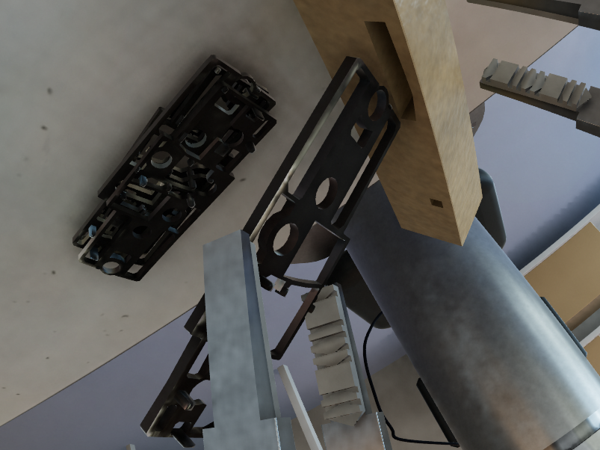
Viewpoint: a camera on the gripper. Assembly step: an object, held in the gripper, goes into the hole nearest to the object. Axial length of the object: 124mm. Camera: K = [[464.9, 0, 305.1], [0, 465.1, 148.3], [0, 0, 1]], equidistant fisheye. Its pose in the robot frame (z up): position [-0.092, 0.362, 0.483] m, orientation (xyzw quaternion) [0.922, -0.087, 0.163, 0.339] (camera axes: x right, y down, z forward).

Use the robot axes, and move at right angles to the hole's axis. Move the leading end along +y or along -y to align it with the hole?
+y
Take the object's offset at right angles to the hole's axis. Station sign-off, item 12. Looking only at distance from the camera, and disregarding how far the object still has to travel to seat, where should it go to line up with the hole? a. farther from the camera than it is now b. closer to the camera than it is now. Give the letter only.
b
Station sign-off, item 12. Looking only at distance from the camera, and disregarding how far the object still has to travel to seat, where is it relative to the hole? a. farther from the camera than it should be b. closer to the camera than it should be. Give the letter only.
a
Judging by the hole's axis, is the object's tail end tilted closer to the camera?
No
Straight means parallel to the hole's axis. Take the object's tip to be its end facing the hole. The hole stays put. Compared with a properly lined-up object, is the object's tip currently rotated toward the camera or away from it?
The tip is rotated 13° toward the camera.
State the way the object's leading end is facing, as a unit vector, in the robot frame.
[0.74, 0.49, -0.46]
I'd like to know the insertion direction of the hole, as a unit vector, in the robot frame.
[0.76, 0.30, -0.57]
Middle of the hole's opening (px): (395, 75)
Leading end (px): (381, 86)
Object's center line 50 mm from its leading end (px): (299, 229)
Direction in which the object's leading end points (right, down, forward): [0.50, -0.85, 0.19]
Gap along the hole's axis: 4 mm
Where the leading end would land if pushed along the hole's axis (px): (386, 78)
